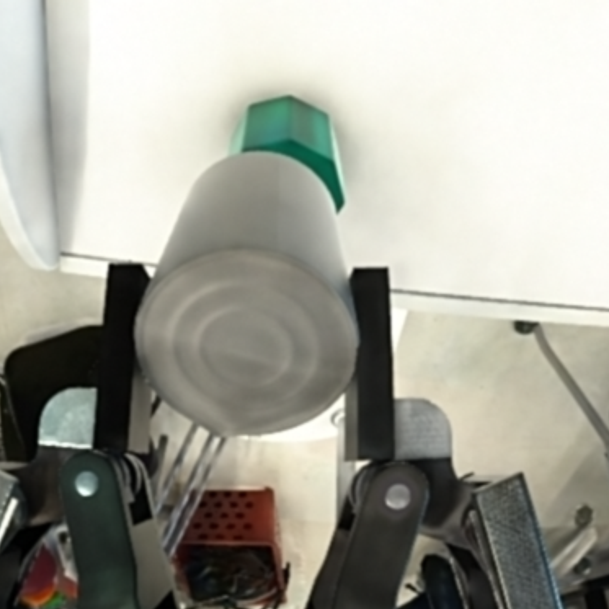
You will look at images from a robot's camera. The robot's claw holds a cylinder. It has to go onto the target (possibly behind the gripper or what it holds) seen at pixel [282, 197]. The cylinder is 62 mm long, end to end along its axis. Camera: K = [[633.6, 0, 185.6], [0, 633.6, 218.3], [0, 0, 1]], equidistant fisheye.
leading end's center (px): (258, 225)
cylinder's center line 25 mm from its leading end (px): (254, 265)
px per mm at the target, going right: 3.1
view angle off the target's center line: 30 degrees
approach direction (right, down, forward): [0.15, -0.52, 0.84]
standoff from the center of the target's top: 30.9 mm
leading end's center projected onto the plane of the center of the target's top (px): (263, 173)

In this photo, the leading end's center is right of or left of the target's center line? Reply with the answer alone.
left

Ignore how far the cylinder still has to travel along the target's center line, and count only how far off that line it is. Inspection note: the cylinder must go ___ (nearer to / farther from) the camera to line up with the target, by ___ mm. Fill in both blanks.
Farther from, 8.3 mm

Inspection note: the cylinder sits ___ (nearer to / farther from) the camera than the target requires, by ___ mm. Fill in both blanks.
Nearer to, 8.3 mm

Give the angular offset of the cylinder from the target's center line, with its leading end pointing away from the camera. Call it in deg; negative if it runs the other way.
9

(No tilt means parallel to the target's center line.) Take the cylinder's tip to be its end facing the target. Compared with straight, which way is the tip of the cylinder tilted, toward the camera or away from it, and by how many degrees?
Away from the camera, 9°
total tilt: 9 degrees
